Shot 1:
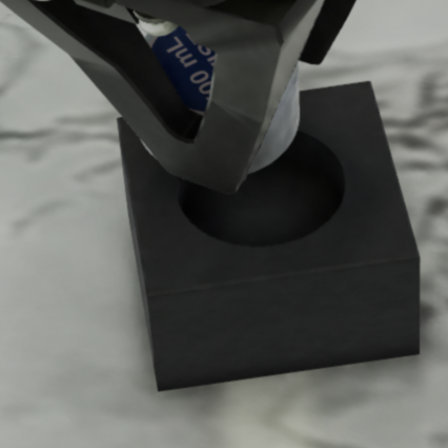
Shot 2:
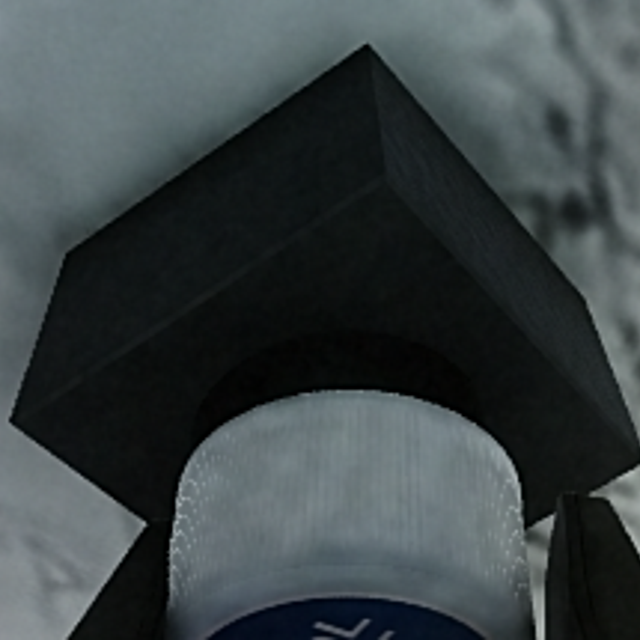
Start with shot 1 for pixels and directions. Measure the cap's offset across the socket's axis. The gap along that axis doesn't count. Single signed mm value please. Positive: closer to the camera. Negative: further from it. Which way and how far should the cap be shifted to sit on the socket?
4.8
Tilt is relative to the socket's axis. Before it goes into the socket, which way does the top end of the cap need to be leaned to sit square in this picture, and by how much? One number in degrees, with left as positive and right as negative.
2°
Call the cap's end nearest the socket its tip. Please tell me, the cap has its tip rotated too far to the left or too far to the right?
Too far to the left.
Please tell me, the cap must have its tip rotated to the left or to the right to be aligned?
To the right.
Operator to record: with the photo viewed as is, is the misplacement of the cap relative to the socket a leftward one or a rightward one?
Leftward
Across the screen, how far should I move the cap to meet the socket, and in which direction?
7.2 mm to the right
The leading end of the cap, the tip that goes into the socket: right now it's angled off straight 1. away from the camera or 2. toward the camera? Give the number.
1
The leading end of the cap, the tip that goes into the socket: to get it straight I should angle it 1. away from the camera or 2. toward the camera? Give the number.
2
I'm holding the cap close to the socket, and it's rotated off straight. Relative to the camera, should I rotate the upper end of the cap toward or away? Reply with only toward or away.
away
